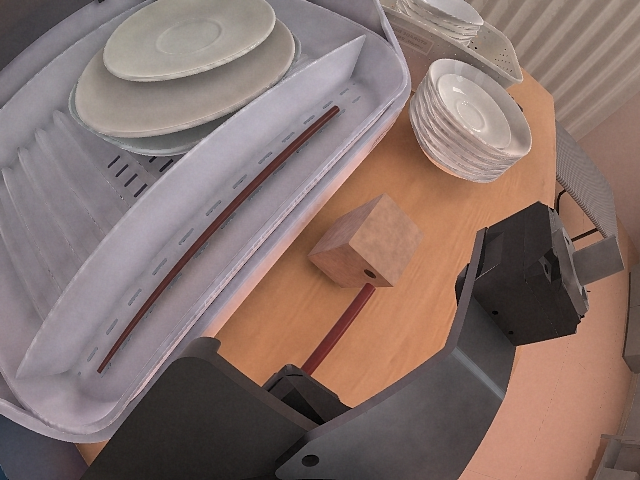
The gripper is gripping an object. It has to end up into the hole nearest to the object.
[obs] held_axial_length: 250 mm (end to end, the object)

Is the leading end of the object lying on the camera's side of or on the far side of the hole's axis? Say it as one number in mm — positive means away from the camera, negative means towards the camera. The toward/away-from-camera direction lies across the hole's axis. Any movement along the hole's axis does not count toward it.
-2

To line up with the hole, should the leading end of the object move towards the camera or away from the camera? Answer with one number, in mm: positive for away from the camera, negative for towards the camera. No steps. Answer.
2

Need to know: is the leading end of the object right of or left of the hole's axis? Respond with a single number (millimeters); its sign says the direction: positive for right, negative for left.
4

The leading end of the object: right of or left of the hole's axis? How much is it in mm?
4 mm right

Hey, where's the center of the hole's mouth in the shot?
x=370, y=274

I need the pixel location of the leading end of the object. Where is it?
x=370, y=286

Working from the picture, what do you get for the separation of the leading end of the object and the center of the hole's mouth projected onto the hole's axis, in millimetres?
6

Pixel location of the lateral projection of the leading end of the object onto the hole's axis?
x=363, y=283

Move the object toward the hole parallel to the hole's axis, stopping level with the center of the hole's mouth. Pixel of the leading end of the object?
x=377, y=277

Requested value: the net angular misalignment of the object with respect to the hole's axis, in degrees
2
